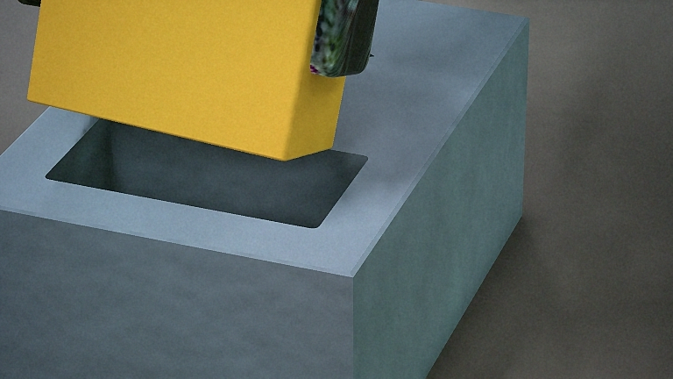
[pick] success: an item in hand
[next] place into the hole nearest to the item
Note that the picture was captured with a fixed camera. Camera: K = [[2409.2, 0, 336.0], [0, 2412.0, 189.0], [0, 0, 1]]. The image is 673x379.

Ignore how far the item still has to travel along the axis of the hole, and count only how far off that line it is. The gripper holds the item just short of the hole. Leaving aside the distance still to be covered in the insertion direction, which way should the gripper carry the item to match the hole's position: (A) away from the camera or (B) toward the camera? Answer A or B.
B
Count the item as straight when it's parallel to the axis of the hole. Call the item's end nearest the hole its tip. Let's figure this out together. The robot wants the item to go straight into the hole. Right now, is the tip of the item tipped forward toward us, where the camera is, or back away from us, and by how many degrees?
Forward toward us, 19 degrees.
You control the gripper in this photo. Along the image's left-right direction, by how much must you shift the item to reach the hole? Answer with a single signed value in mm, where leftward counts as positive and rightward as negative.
-5.6 mm
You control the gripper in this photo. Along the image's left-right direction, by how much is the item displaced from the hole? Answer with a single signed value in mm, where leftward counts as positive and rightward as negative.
+5.6 mm
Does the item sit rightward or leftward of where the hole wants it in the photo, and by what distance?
Leftward, 5.6 mm
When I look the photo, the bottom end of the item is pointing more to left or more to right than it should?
left
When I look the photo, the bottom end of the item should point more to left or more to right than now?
right
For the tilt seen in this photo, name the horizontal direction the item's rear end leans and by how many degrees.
Right, 12°
